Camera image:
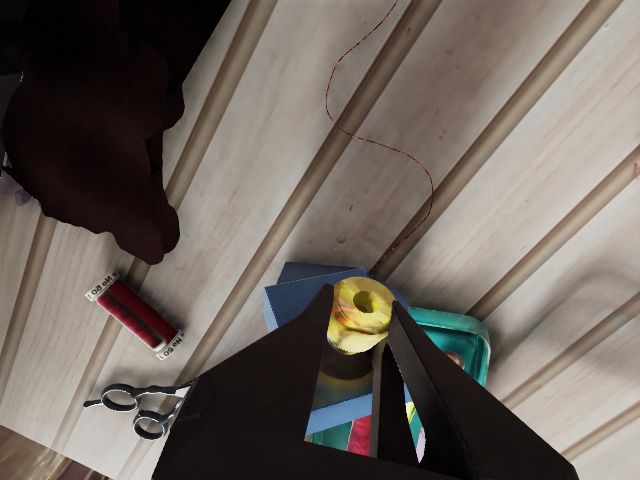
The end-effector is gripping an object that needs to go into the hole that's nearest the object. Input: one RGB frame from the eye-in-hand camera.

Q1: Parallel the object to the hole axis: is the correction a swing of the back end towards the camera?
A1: no
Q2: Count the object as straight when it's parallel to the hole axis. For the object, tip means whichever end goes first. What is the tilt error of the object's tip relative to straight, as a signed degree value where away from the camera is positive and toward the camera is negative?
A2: +3°
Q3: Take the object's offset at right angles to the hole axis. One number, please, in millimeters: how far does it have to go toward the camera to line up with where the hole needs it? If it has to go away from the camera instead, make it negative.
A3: -2.2 mm
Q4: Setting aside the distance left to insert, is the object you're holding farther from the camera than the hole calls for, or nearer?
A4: Nearer
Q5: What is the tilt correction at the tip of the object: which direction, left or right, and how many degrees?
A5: Right, 9°
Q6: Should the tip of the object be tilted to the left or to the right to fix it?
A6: The tip should be tilted to the right.
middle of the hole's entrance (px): (343, 347)
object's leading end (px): (345, 337)
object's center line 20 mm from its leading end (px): (363, 306)
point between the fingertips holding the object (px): (357, 306)
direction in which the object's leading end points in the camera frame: [-0.25, 0.67, 0.70]
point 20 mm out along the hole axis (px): (352, 312)
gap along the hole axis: 8.5 mm
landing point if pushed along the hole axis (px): (342, 351)
